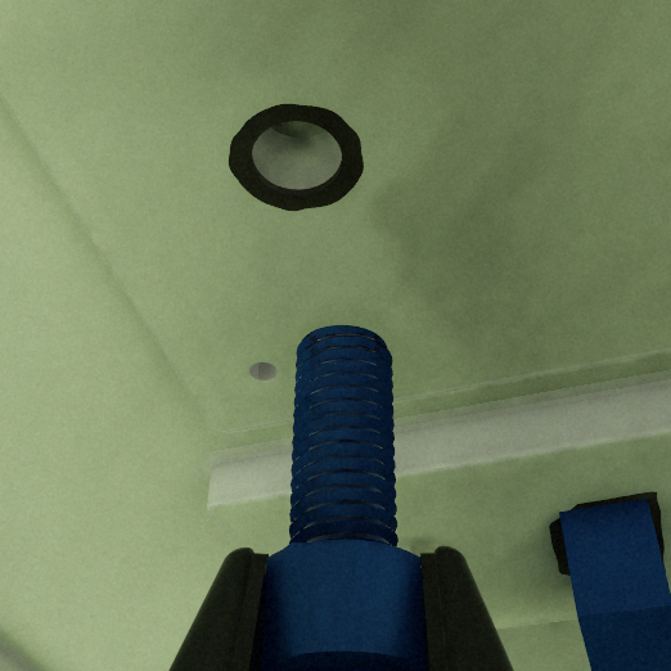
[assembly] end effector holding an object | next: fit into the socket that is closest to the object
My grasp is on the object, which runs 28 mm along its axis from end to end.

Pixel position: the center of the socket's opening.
[296, 159]
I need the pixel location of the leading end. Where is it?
[344, 353]
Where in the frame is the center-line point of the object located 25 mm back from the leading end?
[345, 636]
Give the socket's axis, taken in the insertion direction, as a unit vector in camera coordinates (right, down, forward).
[0.02, -0.73, 0.68]
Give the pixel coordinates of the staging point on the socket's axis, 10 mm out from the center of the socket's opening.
[293, 226]
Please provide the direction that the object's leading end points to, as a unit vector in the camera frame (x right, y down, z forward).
[0.02, -0.80, 0.60]
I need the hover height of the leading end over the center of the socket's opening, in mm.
20.2 mm
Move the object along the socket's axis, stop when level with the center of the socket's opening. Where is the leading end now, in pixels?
[343, 205]
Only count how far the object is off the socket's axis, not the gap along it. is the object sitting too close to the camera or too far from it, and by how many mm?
too far from the camera, 5.6 mm
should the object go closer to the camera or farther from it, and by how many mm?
closer to the camera, 5.6 mm
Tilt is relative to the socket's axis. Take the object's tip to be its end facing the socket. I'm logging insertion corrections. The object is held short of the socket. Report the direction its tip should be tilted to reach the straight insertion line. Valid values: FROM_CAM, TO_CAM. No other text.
FROM_CAM
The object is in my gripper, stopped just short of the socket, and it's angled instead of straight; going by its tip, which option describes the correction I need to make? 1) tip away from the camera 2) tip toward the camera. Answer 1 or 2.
1
